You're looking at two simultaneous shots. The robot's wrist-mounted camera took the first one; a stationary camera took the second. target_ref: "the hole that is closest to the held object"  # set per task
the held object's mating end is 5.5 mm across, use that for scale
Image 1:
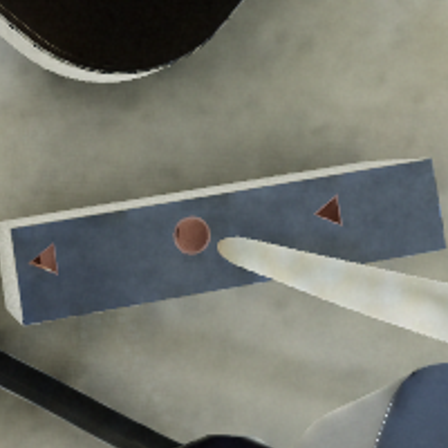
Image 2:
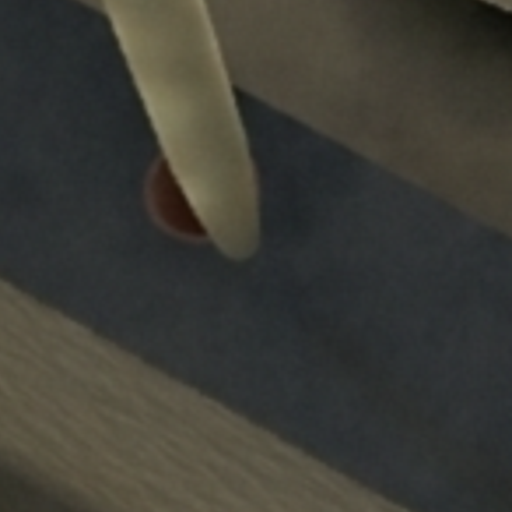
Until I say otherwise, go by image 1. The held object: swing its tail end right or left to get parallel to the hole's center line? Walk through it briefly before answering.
Leading end at [222, 246]
50 mm back along its center line: [273, 260]
If it were straight, that would be at [281, 256]
The difference has a component of 8.0 px left
At about 5.52 px/mm, that's 8.0 / 5.52 = 1.4 mm
Its tail end leans asin(1.4 / 50) = 2° that way, so its leading end points right
Final answer: right

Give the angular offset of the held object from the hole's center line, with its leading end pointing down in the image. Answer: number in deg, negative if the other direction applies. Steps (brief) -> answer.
Leading end at [222, 246]
50 mm back along its center line: [273, 260]
If it were straight, that would be at [281, 256]
The difference has a component of 3.6 px down in the image
At about 5.77 px/mm, that's 3.6 / 5.77 = 0.6 mm
Its tail end leans asin(0.6 / 50) = 1° that way, so its leading end points up in the image
Final answer: -1

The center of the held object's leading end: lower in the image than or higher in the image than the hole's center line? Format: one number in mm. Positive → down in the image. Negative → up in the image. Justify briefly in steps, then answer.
Leading end at [222, 246], hole at [192, 235]
Gap along the axis ≈ 3.0 mm
Pushed straight in, it lands at [219, 245]
Its miss has a component of 10.4 px down in the image
Scale that way ≈ 4.86 px/mm
Offset = 10.4 / 4.86 = 2.1 mm
Final answer: 2.1
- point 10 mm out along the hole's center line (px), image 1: [201, 236]
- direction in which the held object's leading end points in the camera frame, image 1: [-0.19, 0.11, 0.97]
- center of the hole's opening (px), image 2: [201, 188]
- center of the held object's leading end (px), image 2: [240, 245]
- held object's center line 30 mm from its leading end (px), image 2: [175, 57]
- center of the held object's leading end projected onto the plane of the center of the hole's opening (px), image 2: [245, 263]
